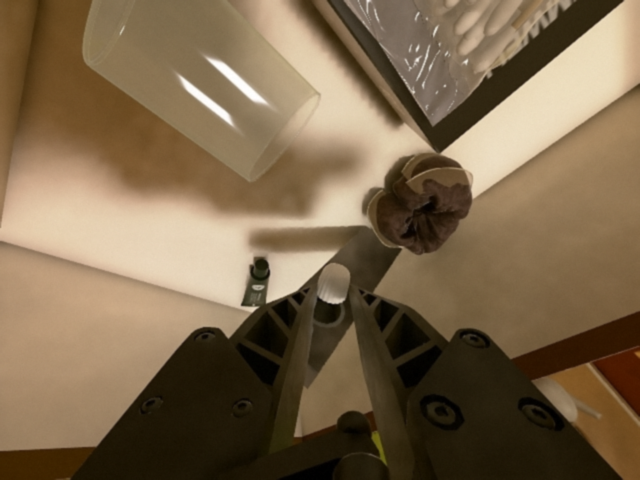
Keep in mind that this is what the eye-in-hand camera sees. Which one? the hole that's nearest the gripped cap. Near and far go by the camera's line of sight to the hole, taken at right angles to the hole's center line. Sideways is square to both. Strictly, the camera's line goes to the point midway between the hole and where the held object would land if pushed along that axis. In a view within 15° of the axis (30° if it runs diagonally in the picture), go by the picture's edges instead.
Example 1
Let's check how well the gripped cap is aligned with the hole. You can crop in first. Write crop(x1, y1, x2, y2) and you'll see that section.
crop(280, 250, 380, 350)
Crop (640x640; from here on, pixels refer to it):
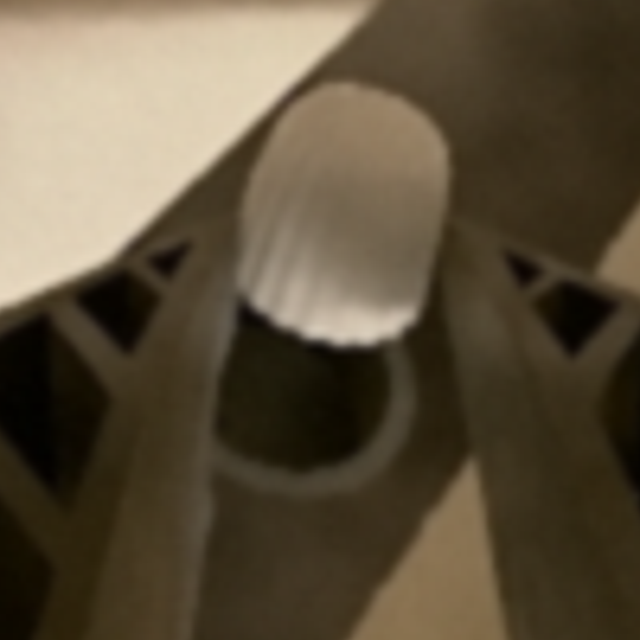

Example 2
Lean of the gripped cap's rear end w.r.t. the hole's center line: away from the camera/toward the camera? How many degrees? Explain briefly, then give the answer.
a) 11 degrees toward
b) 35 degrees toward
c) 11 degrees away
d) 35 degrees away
If it were straight, the gripped cap would be seen about 40° from end-on
It's seen about 51° from end-on
Its rear end leans 51 - 40 = 11° away from the camera, so its leading end points toward the camera
Final answer: c

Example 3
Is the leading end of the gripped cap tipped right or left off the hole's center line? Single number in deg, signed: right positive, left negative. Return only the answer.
8

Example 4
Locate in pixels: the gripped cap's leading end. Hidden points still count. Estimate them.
[326, 271]

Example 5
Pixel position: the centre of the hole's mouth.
[283, 366]

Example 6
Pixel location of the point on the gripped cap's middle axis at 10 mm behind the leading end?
[356, 168]

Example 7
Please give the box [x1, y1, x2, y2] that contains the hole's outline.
[173, 271, 390, 471]

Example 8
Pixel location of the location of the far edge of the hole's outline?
[324, 286]

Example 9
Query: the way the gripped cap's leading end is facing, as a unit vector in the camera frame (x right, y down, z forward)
[-0.21, 0.86, 0.47]

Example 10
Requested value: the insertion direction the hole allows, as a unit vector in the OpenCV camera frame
[-0.27, 0.71, 0.65]

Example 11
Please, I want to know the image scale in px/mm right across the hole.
12.4

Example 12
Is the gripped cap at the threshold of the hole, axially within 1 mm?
No

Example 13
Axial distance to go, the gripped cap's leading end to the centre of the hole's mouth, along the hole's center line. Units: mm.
12.6 mm

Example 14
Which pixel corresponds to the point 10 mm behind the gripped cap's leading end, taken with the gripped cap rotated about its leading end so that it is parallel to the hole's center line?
[367, 191]

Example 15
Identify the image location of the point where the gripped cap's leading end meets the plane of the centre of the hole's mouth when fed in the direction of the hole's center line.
[280, 360]

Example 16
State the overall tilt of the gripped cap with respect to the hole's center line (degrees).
13 degrees
